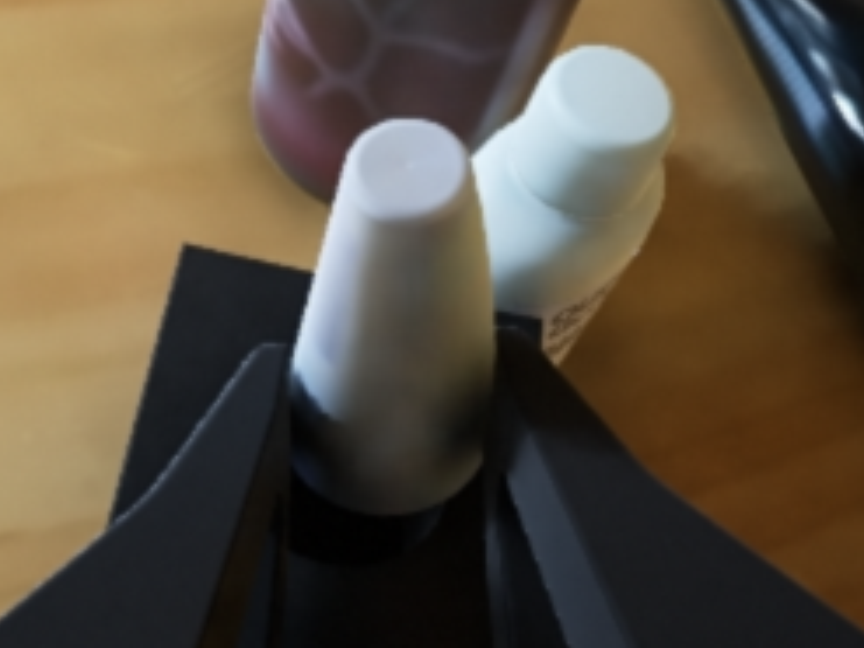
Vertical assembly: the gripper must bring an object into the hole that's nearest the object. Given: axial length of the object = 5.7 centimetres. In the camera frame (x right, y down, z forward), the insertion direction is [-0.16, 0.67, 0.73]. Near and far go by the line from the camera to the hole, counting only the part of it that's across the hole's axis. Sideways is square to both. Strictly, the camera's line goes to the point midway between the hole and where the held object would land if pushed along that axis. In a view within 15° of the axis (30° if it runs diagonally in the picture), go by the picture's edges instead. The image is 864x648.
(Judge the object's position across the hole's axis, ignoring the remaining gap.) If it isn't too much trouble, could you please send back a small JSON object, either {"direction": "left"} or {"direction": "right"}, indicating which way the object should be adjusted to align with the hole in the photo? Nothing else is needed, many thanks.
{"direction": "left"}
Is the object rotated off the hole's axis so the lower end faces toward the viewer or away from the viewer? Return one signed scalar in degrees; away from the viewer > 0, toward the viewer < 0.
10
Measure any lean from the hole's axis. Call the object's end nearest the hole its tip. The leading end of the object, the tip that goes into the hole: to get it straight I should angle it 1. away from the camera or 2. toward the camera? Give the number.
2
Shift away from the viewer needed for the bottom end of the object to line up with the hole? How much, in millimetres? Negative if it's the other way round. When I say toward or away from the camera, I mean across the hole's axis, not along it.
-6
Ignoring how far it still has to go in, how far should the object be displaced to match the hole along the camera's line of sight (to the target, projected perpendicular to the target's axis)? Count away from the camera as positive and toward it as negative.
-6 mm
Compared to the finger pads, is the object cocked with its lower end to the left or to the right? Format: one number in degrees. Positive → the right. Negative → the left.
0
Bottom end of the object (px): (385, 423)
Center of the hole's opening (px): (343, 471)
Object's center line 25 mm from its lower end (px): (393, 340)
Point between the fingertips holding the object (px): (387, 384)
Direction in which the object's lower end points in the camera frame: [0.01, 0.60, 0.80]
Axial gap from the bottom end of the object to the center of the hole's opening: 4 mm
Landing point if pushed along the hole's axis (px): (379, 436)
